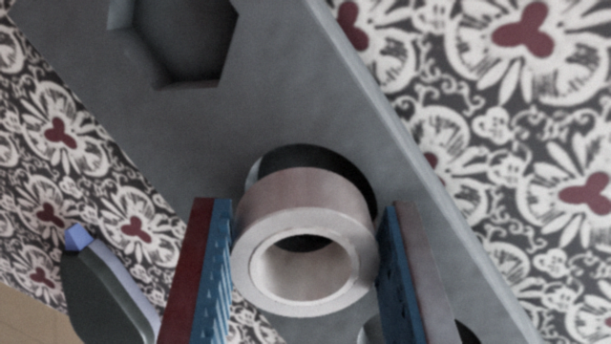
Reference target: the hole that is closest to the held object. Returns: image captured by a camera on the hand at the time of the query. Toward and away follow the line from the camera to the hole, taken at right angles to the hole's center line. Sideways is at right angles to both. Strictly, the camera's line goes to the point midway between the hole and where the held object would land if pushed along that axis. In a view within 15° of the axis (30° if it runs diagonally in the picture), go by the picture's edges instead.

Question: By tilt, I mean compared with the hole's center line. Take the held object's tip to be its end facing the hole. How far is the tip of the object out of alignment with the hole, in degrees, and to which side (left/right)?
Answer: 19 degrees, left
